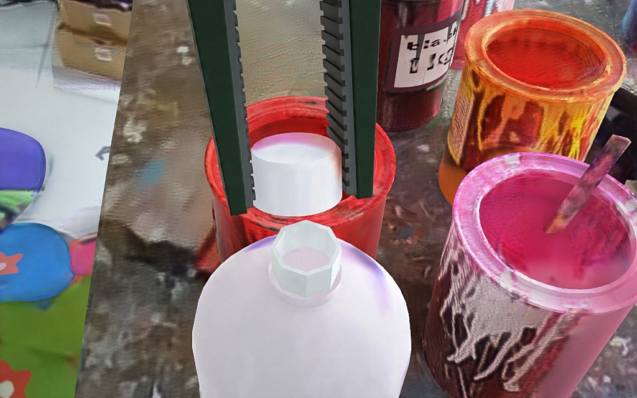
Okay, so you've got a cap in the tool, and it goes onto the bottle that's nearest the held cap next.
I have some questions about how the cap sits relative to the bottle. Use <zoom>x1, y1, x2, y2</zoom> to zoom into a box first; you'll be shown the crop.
<zoom>200, 130, 430, 360</zoom>
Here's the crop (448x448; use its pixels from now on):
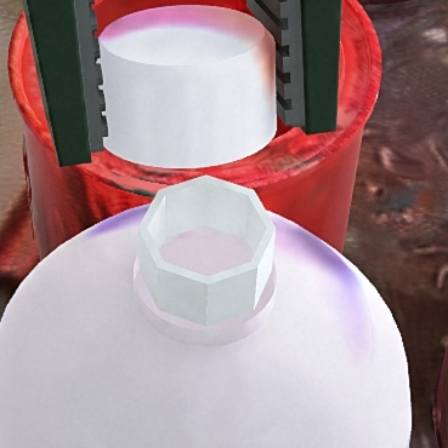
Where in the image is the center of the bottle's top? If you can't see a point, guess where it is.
x=206, y=227
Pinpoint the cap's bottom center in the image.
x=187, y=127
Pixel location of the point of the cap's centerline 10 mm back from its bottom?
x=184, y=69
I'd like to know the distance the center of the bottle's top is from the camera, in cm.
21.1 cm
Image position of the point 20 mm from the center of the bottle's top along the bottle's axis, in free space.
x=209, y=148
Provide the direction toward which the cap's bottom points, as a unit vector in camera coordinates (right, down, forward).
[0.04, 0.89, 0.46]
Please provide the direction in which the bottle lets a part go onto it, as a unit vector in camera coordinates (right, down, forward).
[-0.04, 0.66, 0.75]
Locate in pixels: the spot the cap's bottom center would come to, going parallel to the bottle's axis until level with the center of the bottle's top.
x=186, y=205
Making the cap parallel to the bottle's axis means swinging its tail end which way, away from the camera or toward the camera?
toward
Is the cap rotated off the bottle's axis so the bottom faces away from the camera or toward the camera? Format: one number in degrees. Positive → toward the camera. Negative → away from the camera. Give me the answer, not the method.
+21.1
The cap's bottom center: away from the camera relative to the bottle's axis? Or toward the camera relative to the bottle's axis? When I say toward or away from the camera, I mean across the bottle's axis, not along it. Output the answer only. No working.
away
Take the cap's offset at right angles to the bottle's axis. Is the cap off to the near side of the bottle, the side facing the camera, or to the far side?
far
